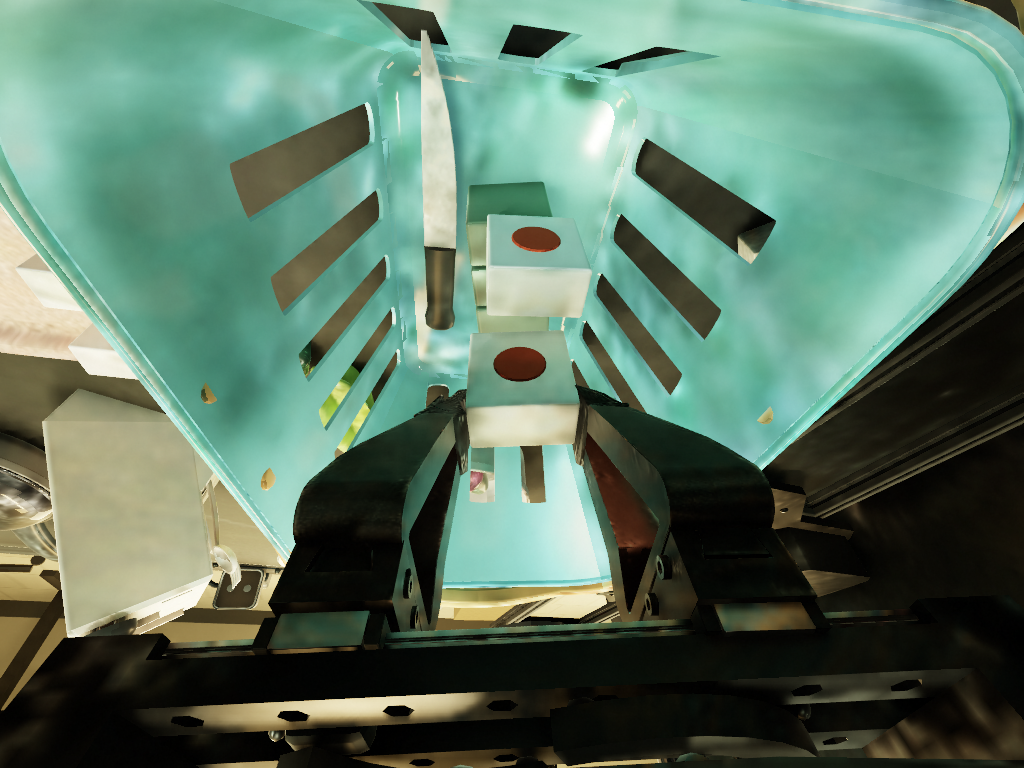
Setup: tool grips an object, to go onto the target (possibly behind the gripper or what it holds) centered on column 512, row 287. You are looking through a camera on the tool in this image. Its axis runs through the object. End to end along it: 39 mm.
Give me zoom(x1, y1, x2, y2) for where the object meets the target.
zoom(390, 170, 640, 420)
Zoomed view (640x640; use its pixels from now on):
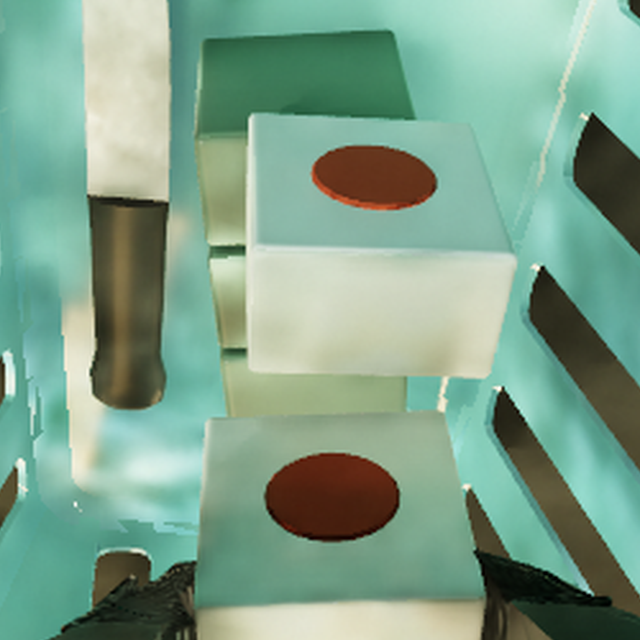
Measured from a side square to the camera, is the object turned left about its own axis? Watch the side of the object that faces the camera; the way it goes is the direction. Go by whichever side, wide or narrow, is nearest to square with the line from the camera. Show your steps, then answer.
Across its leading end, its midline runs from (210, 468) to (440, 461)
Square to the camera, that would run from (211, 473) to (440, 456)
So it's rolled about 3° right
Answer: No
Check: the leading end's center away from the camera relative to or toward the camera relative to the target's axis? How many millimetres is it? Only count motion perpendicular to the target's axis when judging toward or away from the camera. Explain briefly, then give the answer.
Leading end at (325, 465), target at (312, 300)
Gap along the axis ≈ 40.8 mm
Pushed straight on, it lands at (312, 310)
Its miss has a component of 9.9 px away from the camera
Scale that way ≈ 4.76 px/mm
Offset = 9.9 / 4.76 = 2.1 mm
Answer: Away, 2.1 mm
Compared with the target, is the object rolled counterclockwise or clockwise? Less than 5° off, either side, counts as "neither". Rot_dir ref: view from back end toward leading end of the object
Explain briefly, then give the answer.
Across its leading end, its midline runs from (210, 468) to (440, 461)
Matched to the target, that would run from (210, 470) to (440, 459)
So it's rolled about 1° clockwise
Answer: neither
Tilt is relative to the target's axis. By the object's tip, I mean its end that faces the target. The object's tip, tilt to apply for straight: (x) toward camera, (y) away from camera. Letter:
x
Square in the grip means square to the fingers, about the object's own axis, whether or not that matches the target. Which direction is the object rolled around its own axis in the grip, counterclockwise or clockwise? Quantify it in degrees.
0°
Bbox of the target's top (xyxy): [206, 245, 415, 351]
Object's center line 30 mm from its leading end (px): (336, 606)
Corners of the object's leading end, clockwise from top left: (204, 414), (445, 406), (435, 511), (215, 519)
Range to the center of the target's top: 18.8 cm
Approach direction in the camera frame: [-0.05, -0.73, 0.68]
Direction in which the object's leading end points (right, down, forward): [-0.04, -0.68, 0.73]
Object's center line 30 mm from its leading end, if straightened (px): (338, 618)
